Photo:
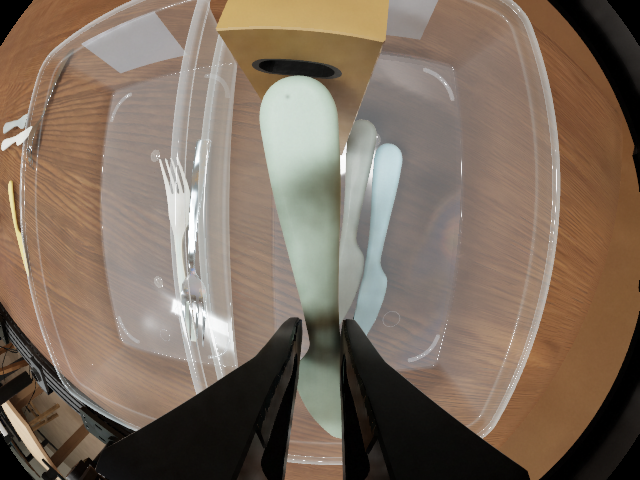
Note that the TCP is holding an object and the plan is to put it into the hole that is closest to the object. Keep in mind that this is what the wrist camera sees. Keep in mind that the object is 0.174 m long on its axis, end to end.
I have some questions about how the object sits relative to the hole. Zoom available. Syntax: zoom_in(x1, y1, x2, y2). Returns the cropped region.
zoom_in(160, 0, 530, 370)
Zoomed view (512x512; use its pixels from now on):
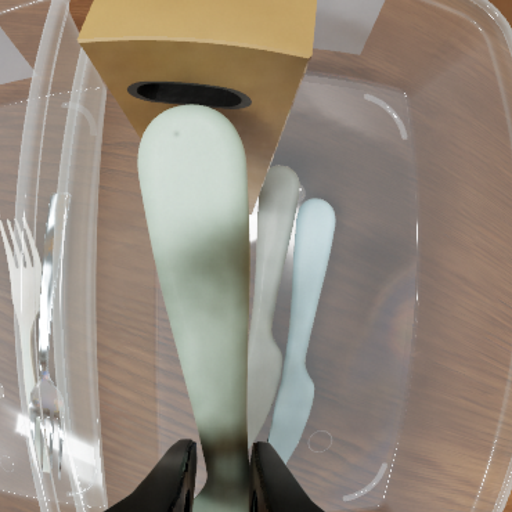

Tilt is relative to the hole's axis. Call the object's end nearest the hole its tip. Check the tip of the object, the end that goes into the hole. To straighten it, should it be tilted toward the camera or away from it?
Away from it

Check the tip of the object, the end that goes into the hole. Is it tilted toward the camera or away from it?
Toward the camera

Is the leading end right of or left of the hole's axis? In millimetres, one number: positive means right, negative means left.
0

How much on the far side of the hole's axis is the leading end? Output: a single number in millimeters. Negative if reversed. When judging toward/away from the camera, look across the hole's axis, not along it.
-2

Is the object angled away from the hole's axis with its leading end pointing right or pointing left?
left
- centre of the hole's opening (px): (188, 94)
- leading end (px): (183, 106)
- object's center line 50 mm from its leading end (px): (211, 333)
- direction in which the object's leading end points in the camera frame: [-0.11, -0.94, -0.33]
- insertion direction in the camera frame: [0.16, -0.98, -0.14]
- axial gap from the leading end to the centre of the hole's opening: 4 mm
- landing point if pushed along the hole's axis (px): (187, 90)
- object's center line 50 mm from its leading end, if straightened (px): (142, 342)
